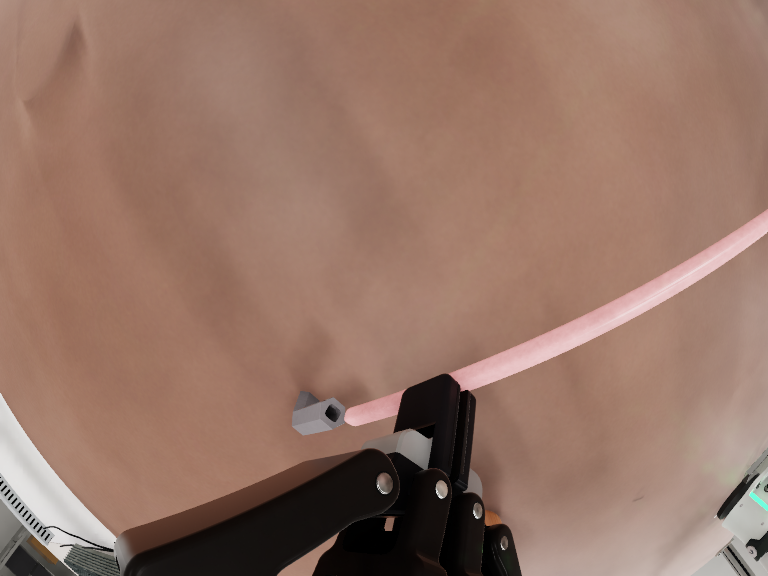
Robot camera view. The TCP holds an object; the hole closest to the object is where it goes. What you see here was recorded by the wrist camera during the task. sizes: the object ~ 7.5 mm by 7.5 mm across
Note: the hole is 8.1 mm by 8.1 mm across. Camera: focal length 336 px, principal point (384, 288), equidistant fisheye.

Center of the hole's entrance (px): (333, 413)
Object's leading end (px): (349, 418)
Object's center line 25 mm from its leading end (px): (387, 406)
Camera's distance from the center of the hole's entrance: 17.9 cm
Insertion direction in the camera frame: [-0.64, 0.44, 0.63]
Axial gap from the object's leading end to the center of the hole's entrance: 19 mm
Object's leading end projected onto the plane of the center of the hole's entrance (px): (328, 423)
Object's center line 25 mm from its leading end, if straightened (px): (383, 408)
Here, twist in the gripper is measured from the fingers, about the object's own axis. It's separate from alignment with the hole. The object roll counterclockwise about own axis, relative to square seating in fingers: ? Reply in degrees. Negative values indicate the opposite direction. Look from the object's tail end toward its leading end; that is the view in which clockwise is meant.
5
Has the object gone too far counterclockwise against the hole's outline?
Yes
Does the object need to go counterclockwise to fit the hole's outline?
No
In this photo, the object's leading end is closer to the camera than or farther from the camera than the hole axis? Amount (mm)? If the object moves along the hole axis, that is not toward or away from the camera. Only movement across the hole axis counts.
5 mm closer
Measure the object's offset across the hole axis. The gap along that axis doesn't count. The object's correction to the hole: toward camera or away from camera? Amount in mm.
Away from camera, 5 mm.
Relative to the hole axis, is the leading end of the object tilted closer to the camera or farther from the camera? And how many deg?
6 degrees closer
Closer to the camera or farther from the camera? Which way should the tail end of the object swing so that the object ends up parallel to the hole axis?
Closer
